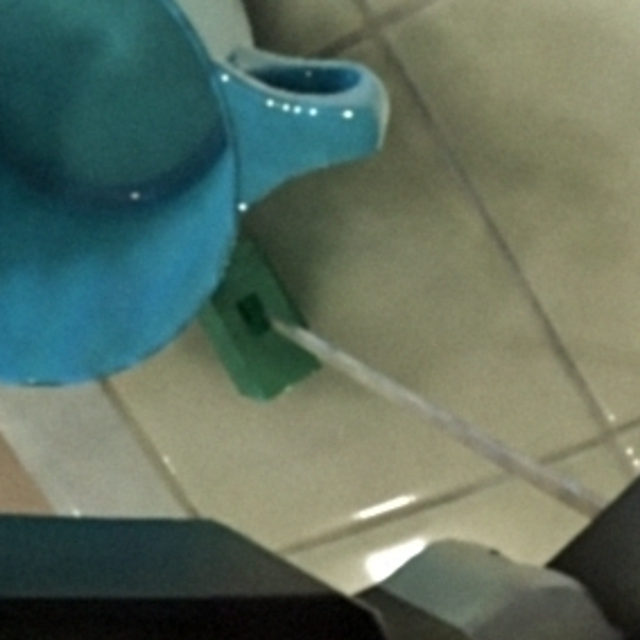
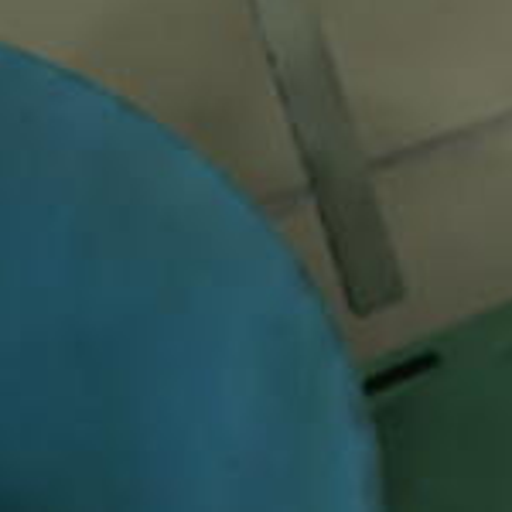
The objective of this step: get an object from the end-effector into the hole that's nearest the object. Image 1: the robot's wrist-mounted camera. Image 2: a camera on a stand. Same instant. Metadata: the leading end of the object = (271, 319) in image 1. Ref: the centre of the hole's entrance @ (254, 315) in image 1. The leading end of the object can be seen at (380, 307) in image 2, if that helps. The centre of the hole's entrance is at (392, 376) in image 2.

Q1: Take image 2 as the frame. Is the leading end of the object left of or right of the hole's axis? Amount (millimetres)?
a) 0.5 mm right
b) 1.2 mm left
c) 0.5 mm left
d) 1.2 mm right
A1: d

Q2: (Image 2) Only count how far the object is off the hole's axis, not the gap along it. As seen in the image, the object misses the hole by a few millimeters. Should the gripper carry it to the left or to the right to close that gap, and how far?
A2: To the left, 1.2 mm

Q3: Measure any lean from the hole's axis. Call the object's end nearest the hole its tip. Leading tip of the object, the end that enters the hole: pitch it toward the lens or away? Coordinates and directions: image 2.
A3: Toward the lens

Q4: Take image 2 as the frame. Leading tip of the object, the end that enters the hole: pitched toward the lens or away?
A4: Away

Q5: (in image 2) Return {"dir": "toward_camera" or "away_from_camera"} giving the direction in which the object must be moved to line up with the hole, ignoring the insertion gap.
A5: {"dir": "toward_camera"}

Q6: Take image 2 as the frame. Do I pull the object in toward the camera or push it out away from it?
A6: Pull it in toward the camera, 1.3 mm.

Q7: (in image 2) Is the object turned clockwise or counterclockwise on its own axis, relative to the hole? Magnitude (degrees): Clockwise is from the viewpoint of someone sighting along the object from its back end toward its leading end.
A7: Counterclockwise, 7°

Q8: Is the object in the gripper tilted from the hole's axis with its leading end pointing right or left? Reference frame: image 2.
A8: Left

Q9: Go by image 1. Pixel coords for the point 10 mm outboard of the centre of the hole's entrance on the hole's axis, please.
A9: (271, 317)

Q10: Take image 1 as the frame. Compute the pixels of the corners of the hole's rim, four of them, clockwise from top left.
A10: (234, 302), (254, 290), (274, 327), (254, 339)

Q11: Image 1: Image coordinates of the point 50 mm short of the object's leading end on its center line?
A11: (349, 367)

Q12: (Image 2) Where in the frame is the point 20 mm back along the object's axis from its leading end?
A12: (311, 84)

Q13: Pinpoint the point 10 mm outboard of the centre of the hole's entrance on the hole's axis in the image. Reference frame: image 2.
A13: (348, 265)

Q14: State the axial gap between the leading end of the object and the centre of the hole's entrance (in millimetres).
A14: 5.4 mm

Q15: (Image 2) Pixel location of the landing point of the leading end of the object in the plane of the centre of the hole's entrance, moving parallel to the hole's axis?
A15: (404, 367)

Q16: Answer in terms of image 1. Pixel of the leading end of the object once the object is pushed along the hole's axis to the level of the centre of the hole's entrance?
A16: (262, 318)

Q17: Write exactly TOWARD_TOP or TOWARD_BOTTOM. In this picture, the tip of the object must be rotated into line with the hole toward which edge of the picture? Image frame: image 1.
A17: TOWARD_BOTTOM

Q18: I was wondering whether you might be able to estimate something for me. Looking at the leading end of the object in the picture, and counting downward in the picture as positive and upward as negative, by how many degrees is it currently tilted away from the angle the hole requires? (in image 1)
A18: -7°
